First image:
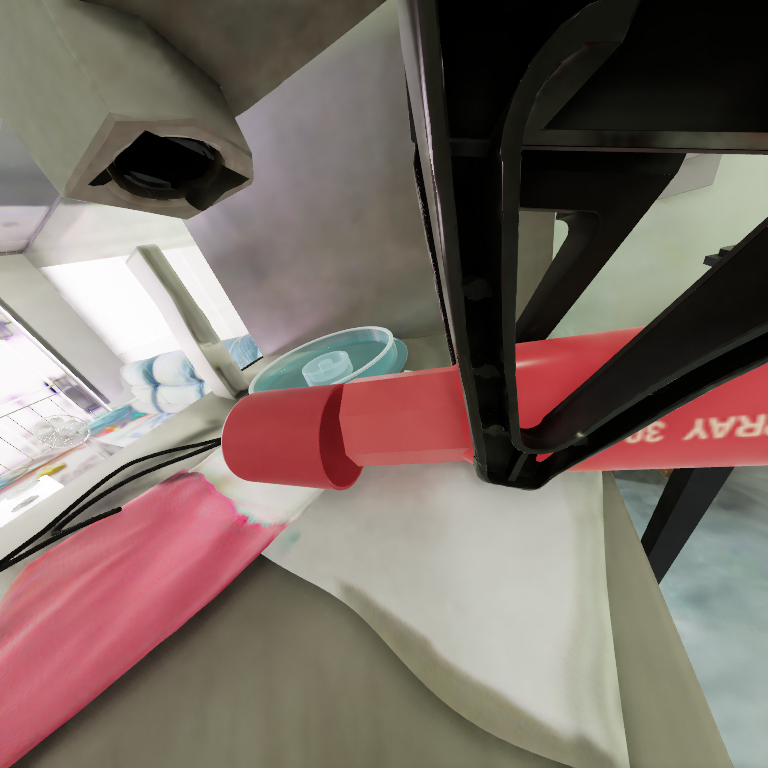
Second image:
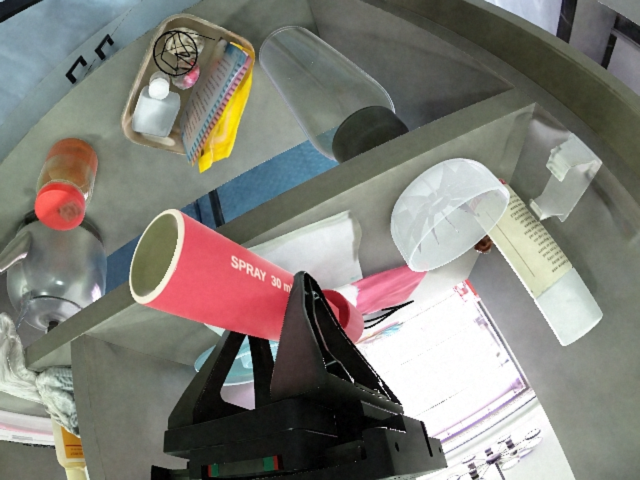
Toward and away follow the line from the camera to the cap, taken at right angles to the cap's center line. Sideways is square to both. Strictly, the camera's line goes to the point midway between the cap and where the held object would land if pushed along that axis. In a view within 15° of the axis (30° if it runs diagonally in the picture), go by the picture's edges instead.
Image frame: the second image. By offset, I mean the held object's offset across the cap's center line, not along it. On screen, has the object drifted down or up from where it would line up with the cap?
Down
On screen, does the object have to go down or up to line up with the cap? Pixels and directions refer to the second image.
Up
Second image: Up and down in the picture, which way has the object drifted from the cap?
Down
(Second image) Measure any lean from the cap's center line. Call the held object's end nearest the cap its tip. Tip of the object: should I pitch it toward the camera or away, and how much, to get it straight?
Away, 6°
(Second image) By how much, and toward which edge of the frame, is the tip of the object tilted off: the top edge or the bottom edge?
5° toward the top edge
